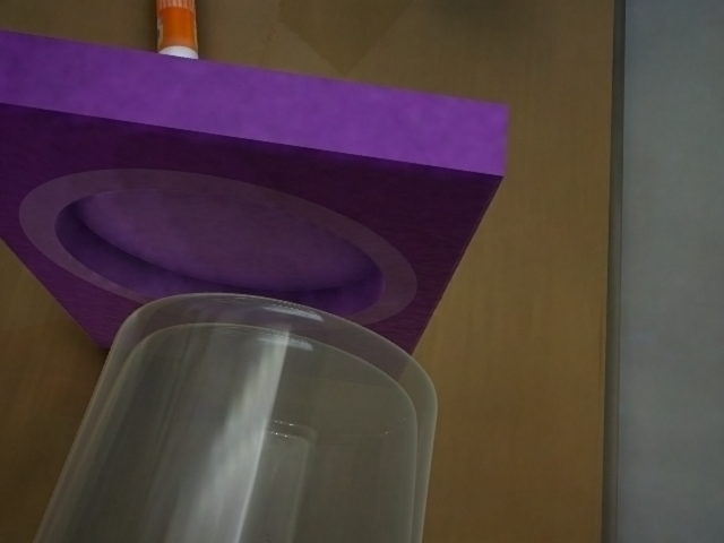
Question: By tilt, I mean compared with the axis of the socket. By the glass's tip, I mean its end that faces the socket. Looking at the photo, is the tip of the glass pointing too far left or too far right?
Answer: It's pointing too far right.
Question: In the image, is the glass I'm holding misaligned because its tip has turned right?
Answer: Yes
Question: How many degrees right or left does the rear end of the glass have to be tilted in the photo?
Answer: 4.7° right.
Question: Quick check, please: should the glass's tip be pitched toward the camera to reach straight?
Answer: Yes
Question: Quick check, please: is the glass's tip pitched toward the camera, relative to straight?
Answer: No
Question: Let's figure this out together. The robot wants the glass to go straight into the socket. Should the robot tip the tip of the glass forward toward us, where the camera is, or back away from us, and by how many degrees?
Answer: Forward toward us, 7.4 degrees.
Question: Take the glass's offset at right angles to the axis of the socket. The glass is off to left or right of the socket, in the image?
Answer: Right
